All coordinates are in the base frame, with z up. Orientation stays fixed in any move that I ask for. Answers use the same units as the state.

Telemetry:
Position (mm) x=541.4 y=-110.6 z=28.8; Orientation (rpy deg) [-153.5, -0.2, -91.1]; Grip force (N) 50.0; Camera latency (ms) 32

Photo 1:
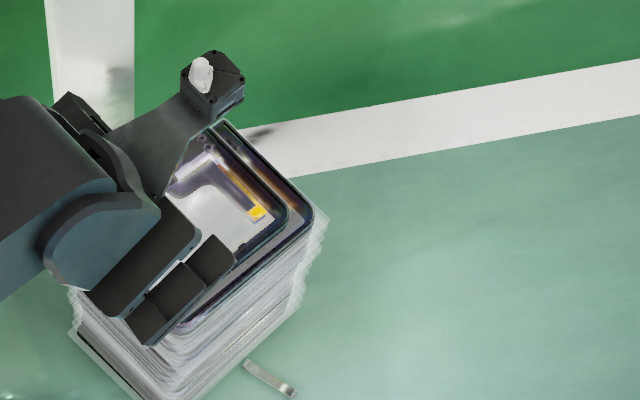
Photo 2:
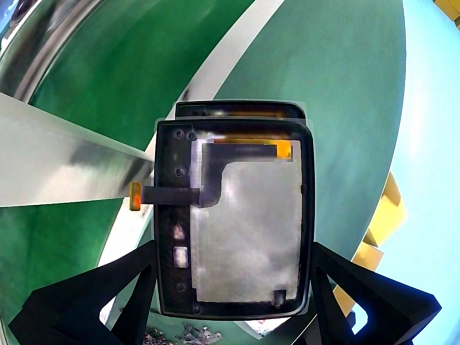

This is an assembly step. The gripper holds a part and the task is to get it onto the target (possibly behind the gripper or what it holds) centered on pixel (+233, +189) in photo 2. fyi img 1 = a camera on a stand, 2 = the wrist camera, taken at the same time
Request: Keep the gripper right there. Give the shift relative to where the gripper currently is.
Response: x=0.0 y=0.0 z=0.0
